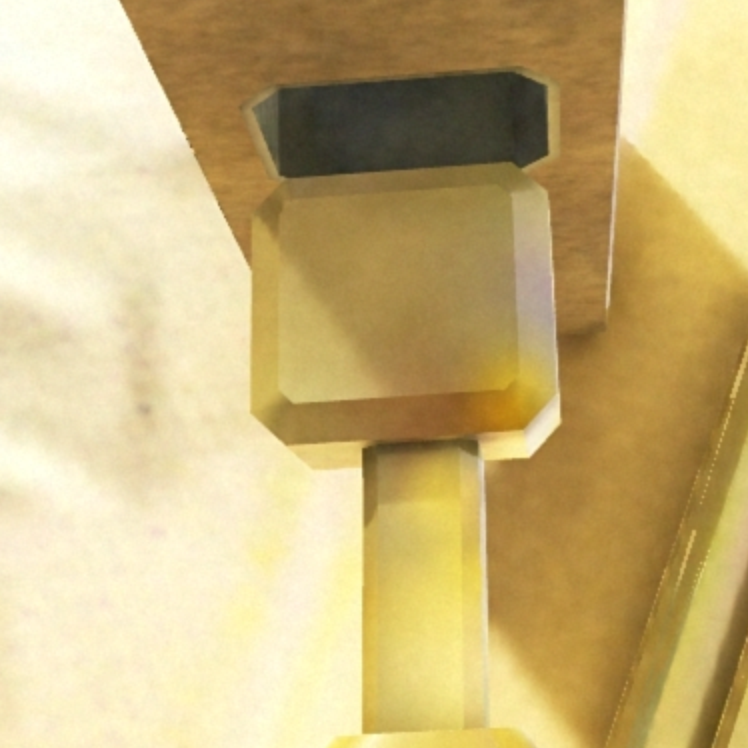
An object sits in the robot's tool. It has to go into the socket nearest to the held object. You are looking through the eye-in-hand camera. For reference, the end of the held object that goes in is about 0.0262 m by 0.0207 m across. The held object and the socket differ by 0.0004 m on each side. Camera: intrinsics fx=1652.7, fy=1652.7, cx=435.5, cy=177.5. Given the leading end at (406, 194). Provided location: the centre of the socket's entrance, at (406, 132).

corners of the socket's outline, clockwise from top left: (245, 91), (546, 68), (549, 169), (283, 188)
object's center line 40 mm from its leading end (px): (426, 649)
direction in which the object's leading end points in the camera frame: [-0.05, -0.95, 0.31]
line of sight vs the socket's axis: 64°
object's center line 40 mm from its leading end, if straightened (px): (424, 644)
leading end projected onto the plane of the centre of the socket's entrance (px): (403, 118)
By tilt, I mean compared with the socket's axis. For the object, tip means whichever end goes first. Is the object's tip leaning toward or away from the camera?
It's leaning toward the camera.
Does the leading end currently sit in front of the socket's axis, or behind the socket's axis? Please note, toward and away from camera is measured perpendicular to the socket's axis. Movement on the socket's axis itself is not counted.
in front
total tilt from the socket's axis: 6°
